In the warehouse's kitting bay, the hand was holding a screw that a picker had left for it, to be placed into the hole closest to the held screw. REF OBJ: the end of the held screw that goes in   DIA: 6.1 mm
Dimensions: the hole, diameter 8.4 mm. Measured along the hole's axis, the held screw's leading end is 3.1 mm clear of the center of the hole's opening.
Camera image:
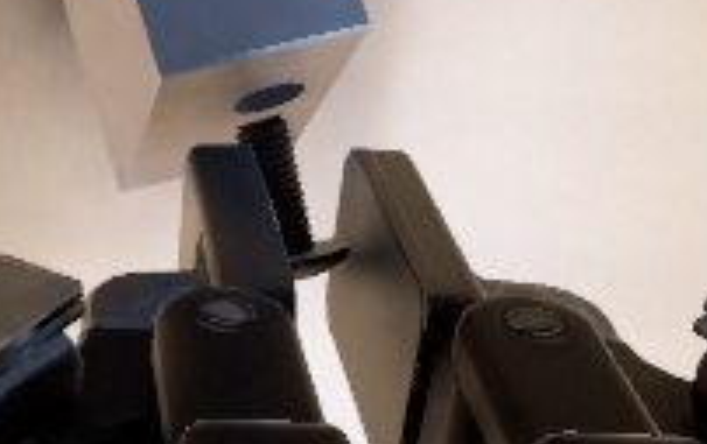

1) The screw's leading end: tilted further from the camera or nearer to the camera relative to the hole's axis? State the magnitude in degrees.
18.5° nearer
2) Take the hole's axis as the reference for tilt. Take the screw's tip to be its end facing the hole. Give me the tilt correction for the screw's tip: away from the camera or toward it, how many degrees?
Away from the camera, 18.5°
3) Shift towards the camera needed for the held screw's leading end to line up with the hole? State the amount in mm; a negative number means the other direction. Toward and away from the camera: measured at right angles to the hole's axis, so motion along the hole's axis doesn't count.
-4.0
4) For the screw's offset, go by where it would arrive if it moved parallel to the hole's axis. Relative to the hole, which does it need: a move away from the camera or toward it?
away
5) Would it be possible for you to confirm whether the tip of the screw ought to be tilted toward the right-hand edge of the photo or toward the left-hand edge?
It ought to be tilted toward the left-hand edge.
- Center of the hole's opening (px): (269, 98)
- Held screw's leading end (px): (259, 118)
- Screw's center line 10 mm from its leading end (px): (278, 206)
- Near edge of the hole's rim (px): (266, 87)
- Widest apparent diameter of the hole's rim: 76 px
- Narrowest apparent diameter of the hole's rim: 21 px
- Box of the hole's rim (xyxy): [232, 82, 305, 113]
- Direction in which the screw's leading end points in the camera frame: [-0.23, -0.97, -0.10]
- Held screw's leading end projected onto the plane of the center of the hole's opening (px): (251, 93)
